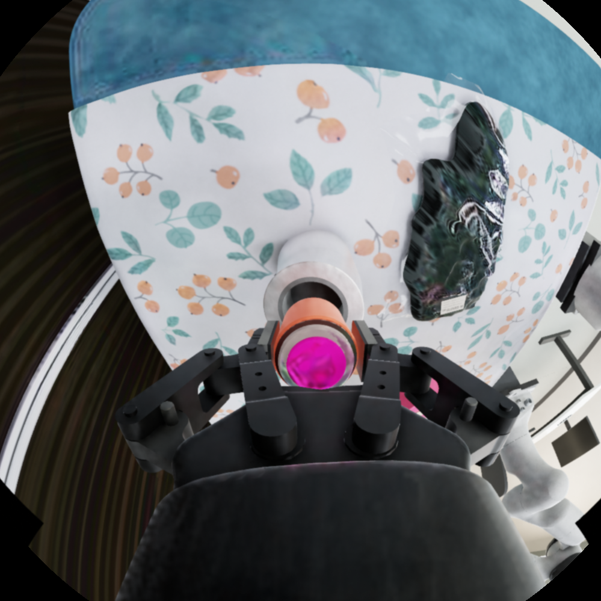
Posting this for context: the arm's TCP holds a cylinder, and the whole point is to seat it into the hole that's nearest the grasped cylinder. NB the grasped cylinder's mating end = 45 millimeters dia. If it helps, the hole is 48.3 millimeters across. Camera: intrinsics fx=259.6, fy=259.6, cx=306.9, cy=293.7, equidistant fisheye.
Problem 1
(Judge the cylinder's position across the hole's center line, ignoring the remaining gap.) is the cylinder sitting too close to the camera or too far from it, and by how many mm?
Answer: too far from the camera, 2.0 mm
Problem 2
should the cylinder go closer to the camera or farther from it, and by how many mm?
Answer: closer to the camera, 2.0 mm
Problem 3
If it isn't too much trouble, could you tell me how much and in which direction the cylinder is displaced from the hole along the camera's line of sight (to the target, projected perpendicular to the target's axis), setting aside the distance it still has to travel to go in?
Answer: 2.0 mm away from the camera
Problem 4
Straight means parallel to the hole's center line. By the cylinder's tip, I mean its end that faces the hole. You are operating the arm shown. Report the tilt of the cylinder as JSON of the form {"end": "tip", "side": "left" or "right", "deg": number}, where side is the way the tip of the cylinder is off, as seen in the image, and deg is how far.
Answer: {"end": "tip", "side": "left", "deg": 5}
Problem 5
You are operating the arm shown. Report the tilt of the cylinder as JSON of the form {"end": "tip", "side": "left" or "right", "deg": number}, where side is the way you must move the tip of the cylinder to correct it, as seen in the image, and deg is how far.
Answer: {"end": "tip", "side": "right", "deg": 5}
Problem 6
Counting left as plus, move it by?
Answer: 4.0 mm
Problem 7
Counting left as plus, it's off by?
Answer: -4.0 mm
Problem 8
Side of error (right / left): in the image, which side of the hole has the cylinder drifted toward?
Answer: Right
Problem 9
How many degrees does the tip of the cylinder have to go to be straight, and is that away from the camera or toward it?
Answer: 15°, toward the camera
